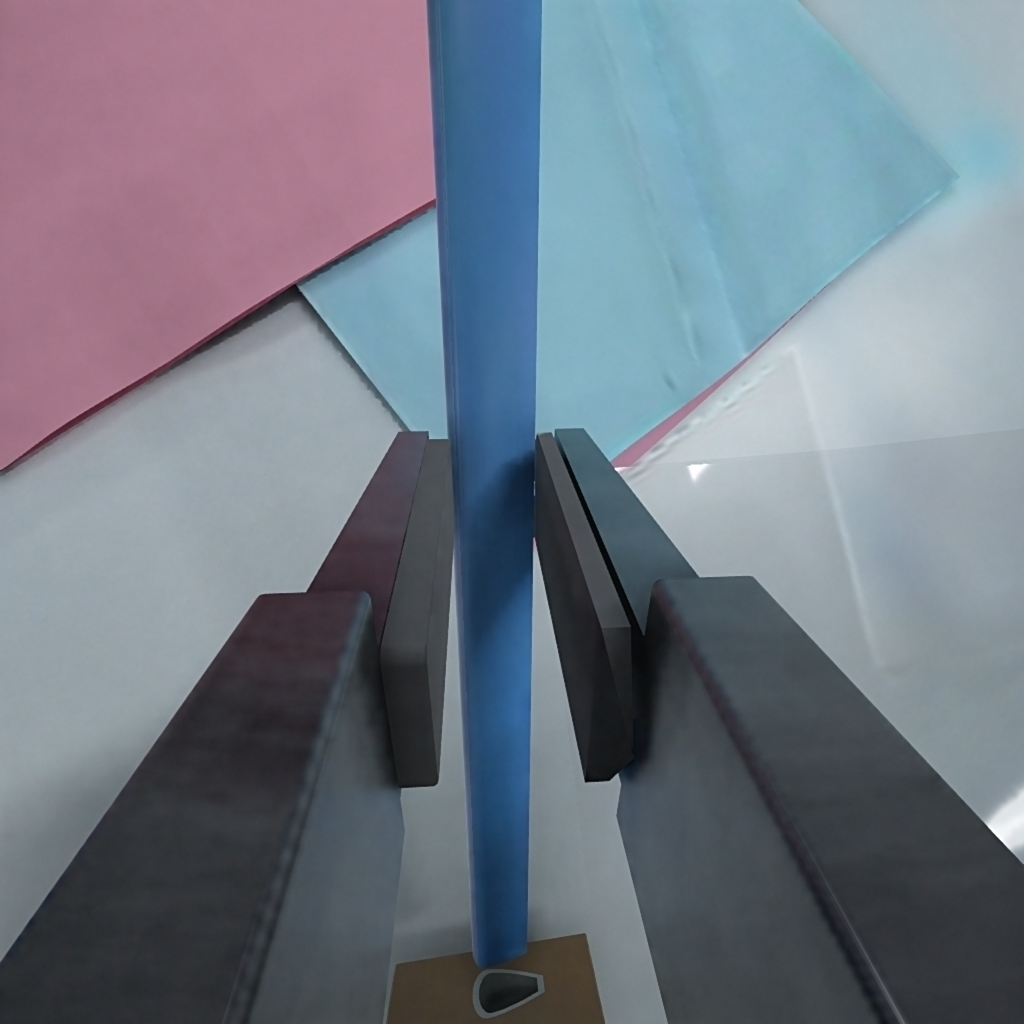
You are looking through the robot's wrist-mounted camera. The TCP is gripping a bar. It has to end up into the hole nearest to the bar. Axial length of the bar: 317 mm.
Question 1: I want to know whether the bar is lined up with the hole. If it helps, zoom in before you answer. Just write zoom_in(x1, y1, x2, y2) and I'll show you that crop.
zoom_in(350, 704, 670, 1024)
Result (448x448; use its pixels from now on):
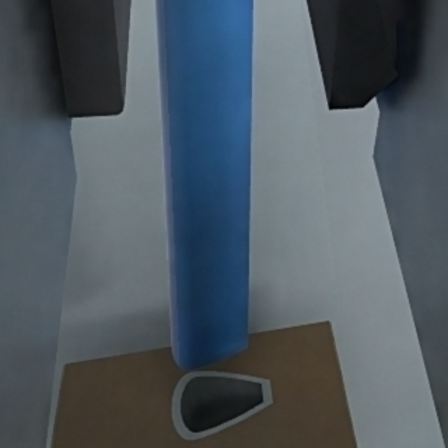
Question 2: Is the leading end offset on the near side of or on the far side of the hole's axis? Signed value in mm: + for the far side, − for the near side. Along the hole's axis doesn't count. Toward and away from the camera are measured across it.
-4.4
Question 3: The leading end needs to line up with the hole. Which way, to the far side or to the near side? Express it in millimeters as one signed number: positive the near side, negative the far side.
-4.4
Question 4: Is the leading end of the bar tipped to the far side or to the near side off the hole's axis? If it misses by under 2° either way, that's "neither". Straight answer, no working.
Far side
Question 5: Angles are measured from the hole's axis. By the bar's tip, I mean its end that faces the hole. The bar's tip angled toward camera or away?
away
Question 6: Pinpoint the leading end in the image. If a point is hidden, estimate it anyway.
(209,342)
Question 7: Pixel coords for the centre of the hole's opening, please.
(221,399)
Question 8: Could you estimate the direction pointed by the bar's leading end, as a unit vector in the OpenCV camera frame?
[0.00, 0.93, 0.38]
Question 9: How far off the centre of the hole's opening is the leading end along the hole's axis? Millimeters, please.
17.5 mm
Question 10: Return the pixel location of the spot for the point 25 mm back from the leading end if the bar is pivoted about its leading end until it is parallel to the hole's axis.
(191,215)
